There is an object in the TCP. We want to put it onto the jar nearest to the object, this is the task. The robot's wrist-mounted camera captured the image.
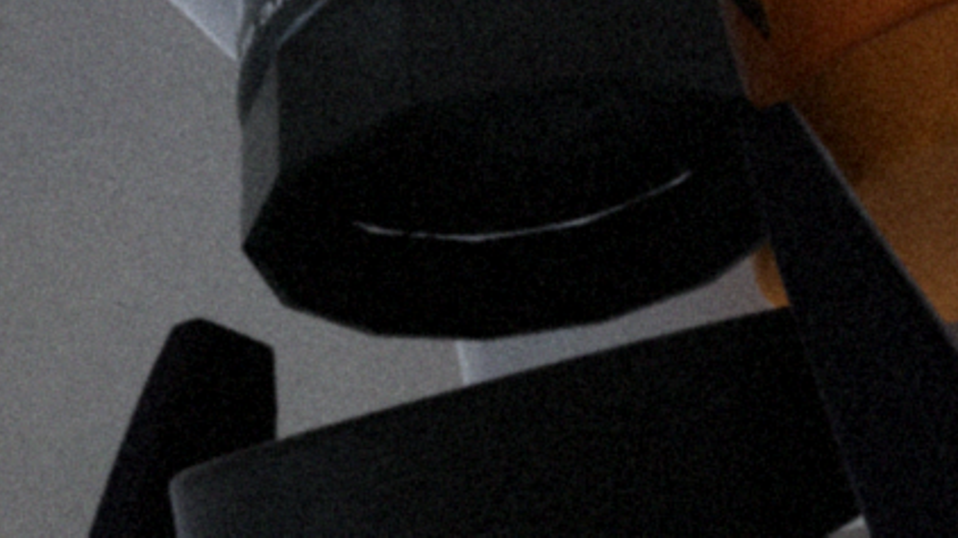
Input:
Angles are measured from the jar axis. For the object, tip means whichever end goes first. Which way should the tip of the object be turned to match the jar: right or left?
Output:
Right
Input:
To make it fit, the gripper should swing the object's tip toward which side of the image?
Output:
Right
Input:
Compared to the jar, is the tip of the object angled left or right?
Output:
Left.
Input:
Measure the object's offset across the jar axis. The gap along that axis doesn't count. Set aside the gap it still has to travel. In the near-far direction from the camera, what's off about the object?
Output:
It's too far from the camera.
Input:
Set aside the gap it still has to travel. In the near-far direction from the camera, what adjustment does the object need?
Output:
Move it nearer the camera.
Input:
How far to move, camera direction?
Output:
3.6 mm toward the camera.
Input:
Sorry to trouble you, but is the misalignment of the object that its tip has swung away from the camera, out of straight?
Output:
No
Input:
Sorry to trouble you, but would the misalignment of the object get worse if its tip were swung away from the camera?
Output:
No
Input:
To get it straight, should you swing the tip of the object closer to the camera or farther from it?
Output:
farther
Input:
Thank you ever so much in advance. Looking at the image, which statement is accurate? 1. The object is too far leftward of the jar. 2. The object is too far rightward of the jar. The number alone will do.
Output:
1
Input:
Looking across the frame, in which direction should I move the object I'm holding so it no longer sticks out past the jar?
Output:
To the right.
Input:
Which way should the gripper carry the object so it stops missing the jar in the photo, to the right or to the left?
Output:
It should carry it to the right.
